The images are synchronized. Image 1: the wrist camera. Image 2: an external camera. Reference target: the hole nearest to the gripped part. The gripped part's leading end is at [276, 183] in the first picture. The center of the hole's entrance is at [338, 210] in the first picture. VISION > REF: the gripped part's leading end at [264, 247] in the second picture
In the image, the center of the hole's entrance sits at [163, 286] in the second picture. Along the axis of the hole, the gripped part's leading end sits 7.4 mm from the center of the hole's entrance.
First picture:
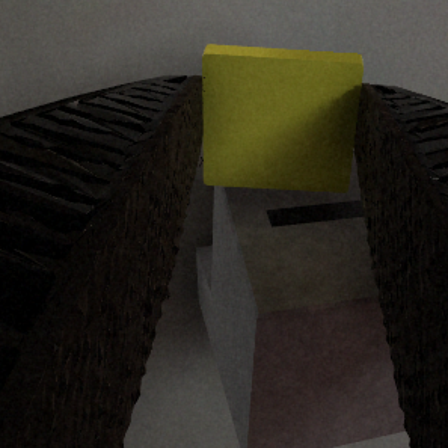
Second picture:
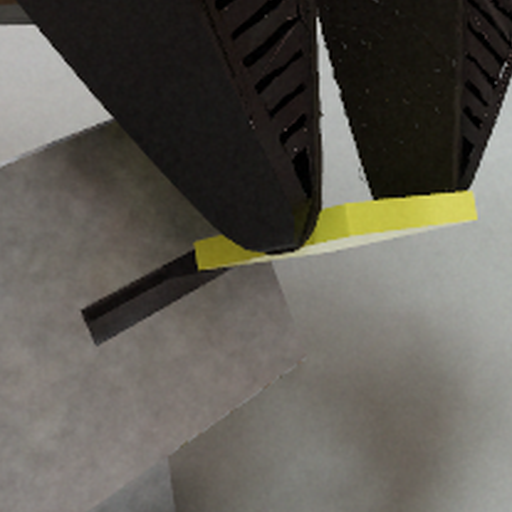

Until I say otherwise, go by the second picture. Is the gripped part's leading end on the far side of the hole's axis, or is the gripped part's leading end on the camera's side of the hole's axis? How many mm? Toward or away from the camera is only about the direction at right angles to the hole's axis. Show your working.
The second picture: leading end at [264, 247], hole at [163, 286]
The first picture: leading end at [276, 183], hole at [338, 210]
Let g be the gap along the axis, d the offset away from the second picture's camera, and s the offset downward in the second picture
s ≈ -2.5 mm
In the second picture it looks 14.0 mm out along the axis: 0.63 g + 0.78 d + 0.01 s = 14.0
In the first picture it looks 3.2 mm out along the axis: 0.79 g - 0.1 d + 0.6 s = 3.2
Solving: g = 7.5 mm, d = 12.0 mm
Final answer: Far side, 12.0 mm
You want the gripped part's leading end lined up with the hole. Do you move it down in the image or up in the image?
Down
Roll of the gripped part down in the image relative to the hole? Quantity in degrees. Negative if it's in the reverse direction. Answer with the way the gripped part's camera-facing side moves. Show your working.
Across its leading end, its midline runs from [261, 234] to [266, 260]
Matched to the hole, that would run from [259, 235] to [269, 260]
So it's rolled about 16° up in the image
Final answer: -16
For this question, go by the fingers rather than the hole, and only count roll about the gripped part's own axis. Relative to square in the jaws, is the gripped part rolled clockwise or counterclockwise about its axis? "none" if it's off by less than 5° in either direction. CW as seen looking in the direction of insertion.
none
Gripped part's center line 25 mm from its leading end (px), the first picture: [283, 55]
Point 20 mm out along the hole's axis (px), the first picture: [351, 118]
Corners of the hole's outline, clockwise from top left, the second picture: [80, 310], [224, 232], [237, 265], [96, 346]
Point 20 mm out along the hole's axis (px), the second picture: [270, 266]
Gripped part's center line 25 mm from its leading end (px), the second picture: [415, 212]
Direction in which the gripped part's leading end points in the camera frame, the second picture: [-0.70, 0.08, 0.71]
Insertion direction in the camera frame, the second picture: [-0.69, 0.06, 0.72]
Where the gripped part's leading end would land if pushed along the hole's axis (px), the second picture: [226, 255]
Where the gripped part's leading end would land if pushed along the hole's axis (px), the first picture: [273, 216]
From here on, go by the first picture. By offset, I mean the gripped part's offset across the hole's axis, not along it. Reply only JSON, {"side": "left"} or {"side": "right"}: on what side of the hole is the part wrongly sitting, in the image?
{"side": "left"}
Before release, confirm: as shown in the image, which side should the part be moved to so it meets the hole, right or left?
Right
